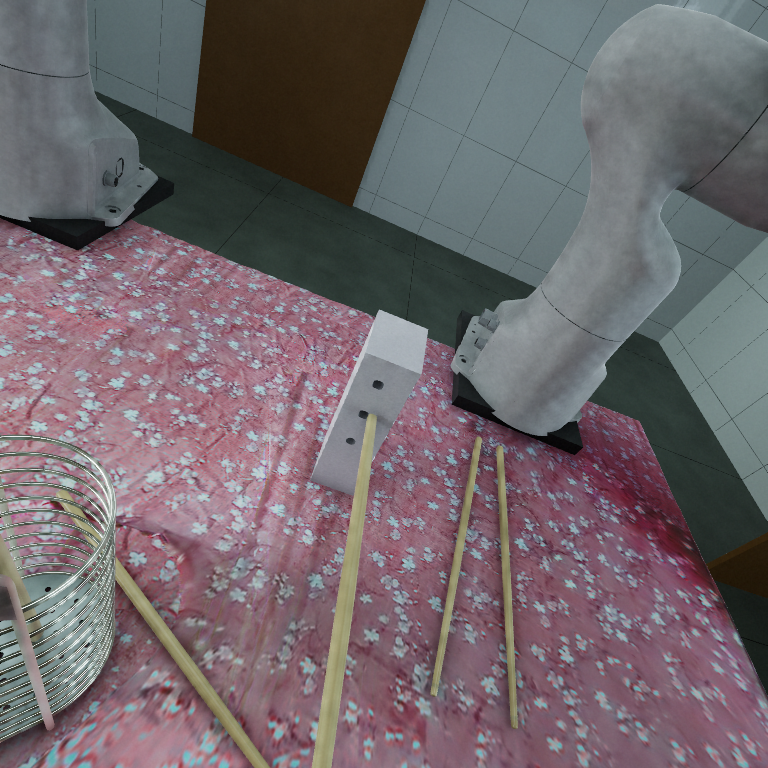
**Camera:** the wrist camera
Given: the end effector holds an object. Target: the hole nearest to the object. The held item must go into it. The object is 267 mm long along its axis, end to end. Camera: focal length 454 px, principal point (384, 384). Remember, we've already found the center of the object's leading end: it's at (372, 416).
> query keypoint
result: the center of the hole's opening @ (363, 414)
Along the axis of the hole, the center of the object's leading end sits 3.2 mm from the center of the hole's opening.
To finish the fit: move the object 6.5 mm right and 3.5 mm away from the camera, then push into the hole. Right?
No. That move goes the wrong way. Tilt the object's back end 3° left and 16° away from the camera, pivoting on its leading end. Move the object 6.5 mm left and 3.5 mm away from the camera. Then push it straight in.
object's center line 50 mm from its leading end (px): (366, 453)
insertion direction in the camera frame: [0.15, -0.62, 0.77]
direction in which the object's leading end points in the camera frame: [0.05, -0.41, 0.91]
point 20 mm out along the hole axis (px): (358, 433)
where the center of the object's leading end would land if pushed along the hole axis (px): (372, 413)
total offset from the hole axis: 7.4 mm
